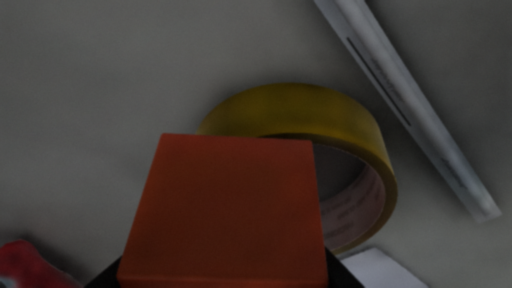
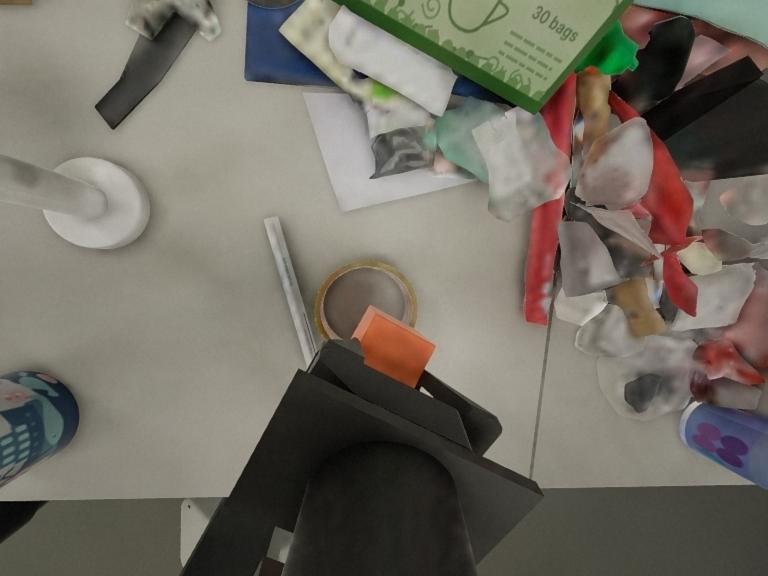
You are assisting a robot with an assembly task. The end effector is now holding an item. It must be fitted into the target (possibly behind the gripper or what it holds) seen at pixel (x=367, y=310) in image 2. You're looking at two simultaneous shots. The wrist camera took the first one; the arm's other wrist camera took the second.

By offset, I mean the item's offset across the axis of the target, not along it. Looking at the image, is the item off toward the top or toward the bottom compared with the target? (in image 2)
It's off toward the bottom of the image.
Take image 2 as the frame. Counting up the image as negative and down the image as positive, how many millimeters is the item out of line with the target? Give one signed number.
+28 mm
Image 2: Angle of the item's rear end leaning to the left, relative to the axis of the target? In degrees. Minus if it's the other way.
0
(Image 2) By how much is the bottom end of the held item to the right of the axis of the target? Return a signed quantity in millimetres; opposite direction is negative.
+10
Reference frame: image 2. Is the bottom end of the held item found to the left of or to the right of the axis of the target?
Right
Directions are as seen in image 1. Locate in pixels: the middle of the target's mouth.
(288, 211)
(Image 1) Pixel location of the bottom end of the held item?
(235, 186)
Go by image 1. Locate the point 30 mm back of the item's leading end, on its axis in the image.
(230, 261)
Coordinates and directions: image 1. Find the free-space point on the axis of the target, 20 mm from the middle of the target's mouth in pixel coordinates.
(292, 254)
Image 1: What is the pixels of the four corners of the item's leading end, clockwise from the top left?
(161, 131), (312, 138), (292, 228), (174, 224)
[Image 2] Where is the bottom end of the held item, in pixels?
(379, 343)
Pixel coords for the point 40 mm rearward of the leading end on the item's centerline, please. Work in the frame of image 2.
(386, 358)
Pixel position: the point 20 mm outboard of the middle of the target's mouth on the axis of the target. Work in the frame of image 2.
(368, 313)
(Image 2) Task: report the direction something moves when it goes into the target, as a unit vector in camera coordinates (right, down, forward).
[-0.12, -0.06, 0.99]
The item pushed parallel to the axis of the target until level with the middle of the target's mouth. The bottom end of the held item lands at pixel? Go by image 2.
(379, 342)
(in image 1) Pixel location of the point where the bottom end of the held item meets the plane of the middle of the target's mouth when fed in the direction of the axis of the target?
(235, 176)
